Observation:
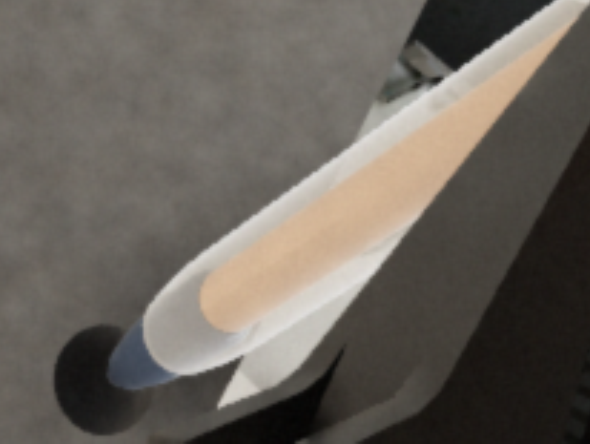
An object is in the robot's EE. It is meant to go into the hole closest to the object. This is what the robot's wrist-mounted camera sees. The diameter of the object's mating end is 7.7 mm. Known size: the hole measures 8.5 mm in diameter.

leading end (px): (116, 376)
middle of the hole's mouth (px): (105, 379)
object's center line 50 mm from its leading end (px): (463, 143)
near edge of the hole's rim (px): (56, 399)
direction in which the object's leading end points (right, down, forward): [-0.57, 0.49, 0.66]
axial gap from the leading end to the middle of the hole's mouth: 3 mm
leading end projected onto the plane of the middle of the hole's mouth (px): (102, 381)
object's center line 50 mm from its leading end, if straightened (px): (437, 247)
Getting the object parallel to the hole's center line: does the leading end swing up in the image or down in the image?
up
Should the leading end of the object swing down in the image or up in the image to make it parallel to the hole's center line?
up
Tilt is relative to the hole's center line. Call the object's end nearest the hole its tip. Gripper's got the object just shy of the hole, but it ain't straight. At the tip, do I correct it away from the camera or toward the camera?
Away
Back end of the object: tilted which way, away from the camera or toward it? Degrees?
Away from the camera, 6°
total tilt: 8 deg
